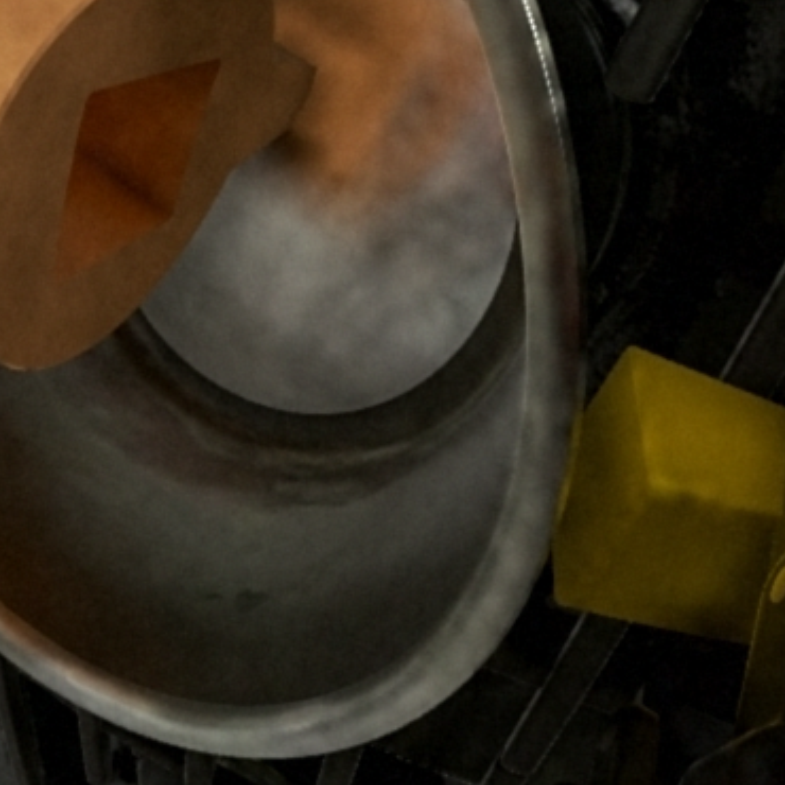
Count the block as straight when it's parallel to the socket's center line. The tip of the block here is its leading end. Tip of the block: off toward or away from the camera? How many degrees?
Toward, 11°

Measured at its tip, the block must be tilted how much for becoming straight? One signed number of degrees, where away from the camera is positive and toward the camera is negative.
+11°

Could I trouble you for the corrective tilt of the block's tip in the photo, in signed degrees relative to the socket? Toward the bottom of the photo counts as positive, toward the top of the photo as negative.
-9°

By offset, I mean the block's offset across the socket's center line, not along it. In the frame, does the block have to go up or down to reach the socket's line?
It has to go up in the frame.
